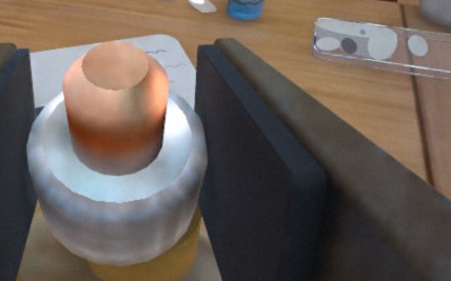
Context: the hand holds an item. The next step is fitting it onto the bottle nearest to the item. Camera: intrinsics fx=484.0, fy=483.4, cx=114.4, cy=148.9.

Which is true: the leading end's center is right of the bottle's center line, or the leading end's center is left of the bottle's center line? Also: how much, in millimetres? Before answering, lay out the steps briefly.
Leading end at (118, 191), bottle at (141, 203)
Gap along the axis ≈ 3.8 mm
Pushed straight on, it lands at (118, 203)
Its miss has a component of 22.3 px left
Scale that way ≈ 4.87 px/mm
Offset = 22.3 / 4.87 = 4.6 mm
Answer: Left, 4.6 mm
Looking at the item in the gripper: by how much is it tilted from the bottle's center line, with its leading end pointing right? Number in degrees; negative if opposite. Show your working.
Leading end at (118, 191)
30 mm back along its center line: (115, 93)
If it were straight, that would be at (114, 67)
The difference has a component of 2.0 px right
At about 6.55 px/mm, that's 2.0 / 6.55 = 0.3 mm
Its rear end leans asin(0.3 / 30) = 1° that way, so its leading end points left
Answer: -1
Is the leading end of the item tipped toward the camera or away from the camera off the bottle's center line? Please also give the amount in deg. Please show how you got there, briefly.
If it were straight, the item would be seen about 40° from end-on
It's seen about 29° from end-on
Its rear end leans 40 - 29 = 11° toward the camera, so its leading end points away from the camera
Answer: Away, 11 degrees
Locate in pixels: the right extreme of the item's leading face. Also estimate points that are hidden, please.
(196, 191)
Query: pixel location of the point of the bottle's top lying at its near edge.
(142, 256)
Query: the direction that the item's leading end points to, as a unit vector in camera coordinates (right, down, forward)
[0.02, 0.56, 0.83]
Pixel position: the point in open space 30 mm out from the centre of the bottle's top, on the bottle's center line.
(143, 86)
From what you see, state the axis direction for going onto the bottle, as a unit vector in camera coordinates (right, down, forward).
[0.03, 0.71, 0.71]
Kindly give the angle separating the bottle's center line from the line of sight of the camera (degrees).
39 degrees
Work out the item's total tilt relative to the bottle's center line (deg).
11 degrees
